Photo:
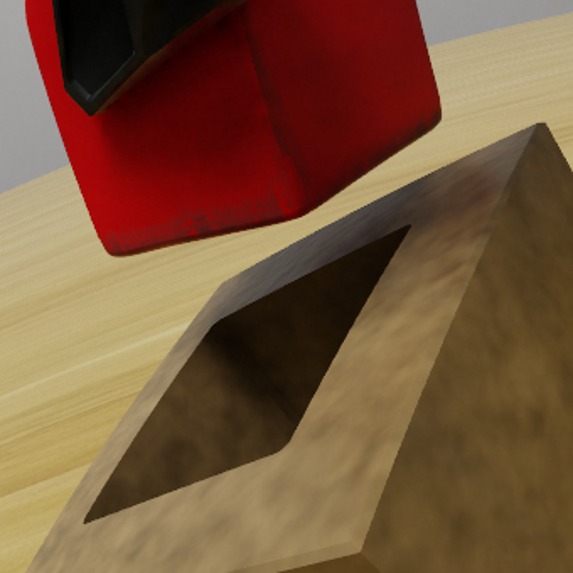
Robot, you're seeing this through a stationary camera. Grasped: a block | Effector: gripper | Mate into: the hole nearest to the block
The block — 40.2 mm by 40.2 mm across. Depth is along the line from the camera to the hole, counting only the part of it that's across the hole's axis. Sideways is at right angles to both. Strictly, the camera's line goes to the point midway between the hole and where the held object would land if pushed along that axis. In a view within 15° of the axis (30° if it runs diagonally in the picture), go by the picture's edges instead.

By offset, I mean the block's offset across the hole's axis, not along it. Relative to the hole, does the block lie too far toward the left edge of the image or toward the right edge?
It lies too far toward the right edge.
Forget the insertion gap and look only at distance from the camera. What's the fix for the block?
Move it toward the camera.
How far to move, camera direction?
22 mm toward the camera.
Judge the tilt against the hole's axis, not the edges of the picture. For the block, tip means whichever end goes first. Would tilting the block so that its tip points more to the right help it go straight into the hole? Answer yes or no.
yes
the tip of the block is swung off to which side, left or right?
left
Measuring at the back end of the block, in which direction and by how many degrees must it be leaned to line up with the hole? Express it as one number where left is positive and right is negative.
+15.1°
